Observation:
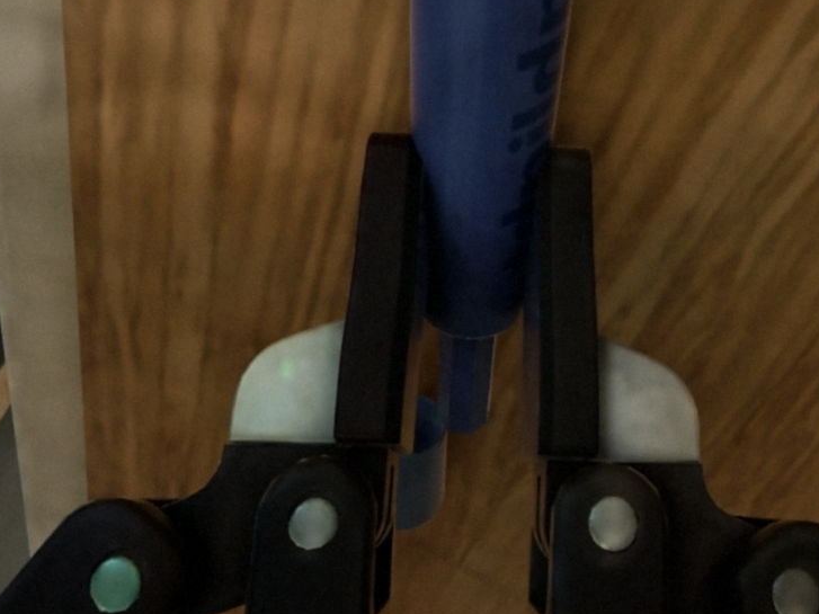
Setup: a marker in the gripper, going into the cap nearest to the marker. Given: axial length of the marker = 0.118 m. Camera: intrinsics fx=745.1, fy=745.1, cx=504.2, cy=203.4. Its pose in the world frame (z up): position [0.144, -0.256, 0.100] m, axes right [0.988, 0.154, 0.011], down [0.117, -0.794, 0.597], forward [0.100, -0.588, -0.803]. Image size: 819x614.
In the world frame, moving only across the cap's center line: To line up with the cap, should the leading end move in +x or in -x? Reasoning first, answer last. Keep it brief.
Move right ≈ -9.4 mm, along [1.00, 0.00, 0.07]
Move away from the camera ≈ 8.9 mm, along [0.07, 0.01, -1.00]
x: -9.4 × 1.0 + 8.9 × 0.07 = -8.8 mm
Answer: -x
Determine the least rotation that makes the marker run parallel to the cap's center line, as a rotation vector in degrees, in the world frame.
[0, 0, -5]
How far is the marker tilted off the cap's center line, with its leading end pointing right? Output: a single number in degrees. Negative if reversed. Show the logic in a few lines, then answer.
Leading end at [463, 411]
50 mm back along its center line: [479, 170]
If it were straight, that would be at [509, 173]
The difference has a component of 30.0 px left
At about 7.63 px/mm, that's 30.0 / 7.63 = 3.9 mm
Its rear end leans asin(3.9 / 50) = 4° that way, so its leading end points right
Answer: 4
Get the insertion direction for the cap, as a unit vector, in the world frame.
[0.00, -1.00, -0.01]
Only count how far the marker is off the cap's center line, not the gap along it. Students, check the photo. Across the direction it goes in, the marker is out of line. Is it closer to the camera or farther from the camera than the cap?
Closer
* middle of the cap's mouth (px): [409, 423]
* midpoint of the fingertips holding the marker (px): [478, 169]
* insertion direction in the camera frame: [-0.15, 0.79, 0.59]
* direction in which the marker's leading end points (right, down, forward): [-0.08, 0.80, 0.60]
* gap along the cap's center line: 17.3 mm
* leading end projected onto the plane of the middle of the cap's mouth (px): [451, 470]
